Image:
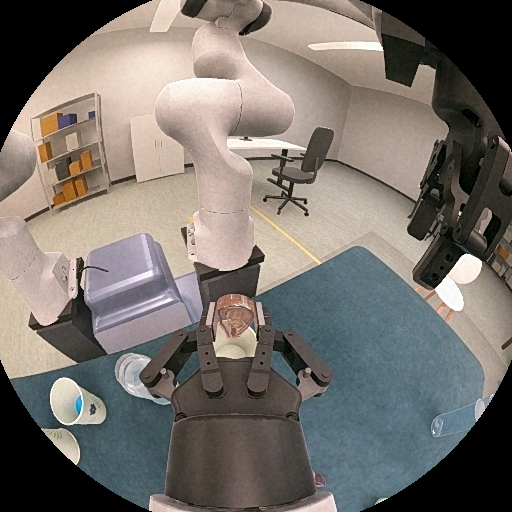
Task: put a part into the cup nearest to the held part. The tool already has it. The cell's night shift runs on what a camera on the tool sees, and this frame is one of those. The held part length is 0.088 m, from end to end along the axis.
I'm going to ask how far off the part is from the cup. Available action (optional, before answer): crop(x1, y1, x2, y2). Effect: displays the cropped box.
crop(180, 300, 280, 400)
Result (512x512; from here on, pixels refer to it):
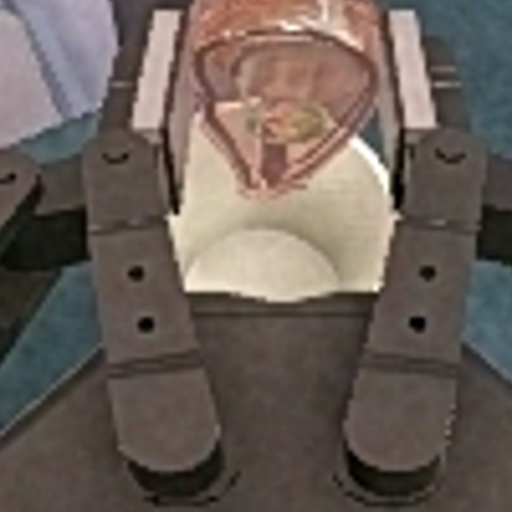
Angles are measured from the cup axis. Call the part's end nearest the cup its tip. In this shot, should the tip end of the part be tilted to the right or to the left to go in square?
It should be tilted to the right.
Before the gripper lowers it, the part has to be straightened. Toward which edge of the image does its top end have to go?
Left
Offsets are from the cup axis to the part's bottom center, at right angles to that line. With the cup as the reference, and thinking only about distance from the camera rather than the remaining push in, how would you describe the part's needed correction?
Closer to the camera
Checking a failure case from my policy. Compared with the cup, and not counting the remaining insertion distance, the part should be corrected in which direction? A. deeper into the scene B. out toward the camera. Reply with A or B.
B
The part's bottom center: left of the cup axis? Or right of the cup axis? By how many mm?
0 mm
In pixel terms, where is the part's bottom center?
(259, 182)
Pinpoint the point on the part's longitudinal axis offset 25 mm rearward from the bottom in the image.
(265, 141)
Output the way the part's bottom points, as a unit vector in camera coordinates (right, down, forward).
[-0.16, 0.73, 0.66]
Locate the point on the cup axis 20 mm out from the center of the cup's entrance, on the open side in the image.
(258, 193)
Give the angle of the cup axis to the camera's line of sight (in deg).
22
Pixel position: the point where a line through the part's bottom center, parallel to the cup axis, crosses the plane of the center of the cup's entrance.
(260, 204)
